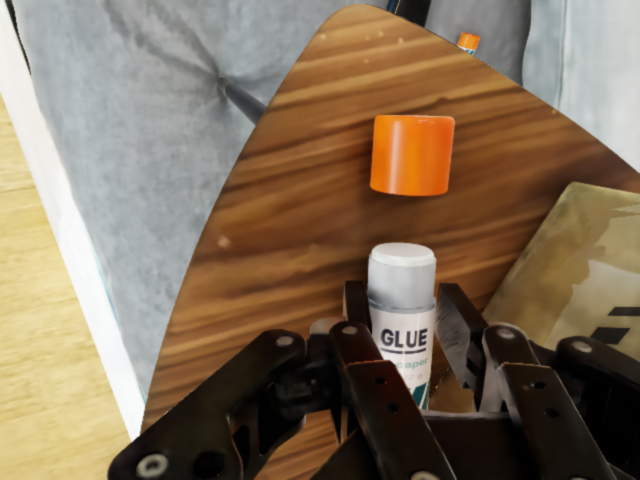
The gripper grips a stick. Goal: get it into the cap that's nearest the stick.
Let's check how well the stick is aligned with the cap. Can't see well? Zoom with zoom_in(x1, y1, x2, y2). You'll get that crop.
zoom_in(220, 110, 530, 420)
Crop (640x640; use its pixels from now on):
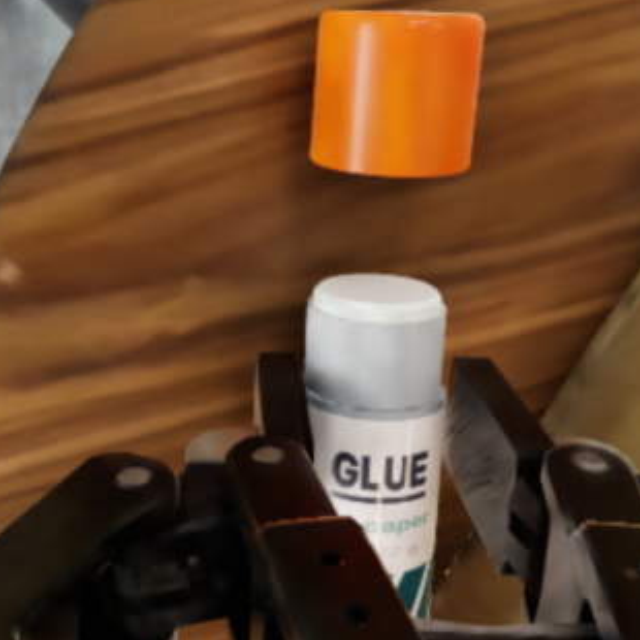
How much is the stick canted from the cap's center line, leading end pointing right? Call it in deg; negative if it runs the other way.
-1.5
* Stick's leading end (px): (377, 286)
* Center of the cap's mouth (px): (388, 162)
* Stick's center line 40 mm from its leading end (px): (365, 492)
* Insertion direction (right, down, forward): [0.02, -0.96, -0.29]
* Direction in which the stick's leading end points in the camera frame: [0.01, -0.97, -0.24]
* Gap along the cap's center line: 21.8 mm
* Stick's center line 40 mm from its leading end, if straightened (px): (360, 486)
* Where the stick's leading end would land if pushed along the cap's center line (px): (387, 165)
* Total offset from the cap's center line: 3.4 mm
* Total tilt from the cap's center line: 3.2°
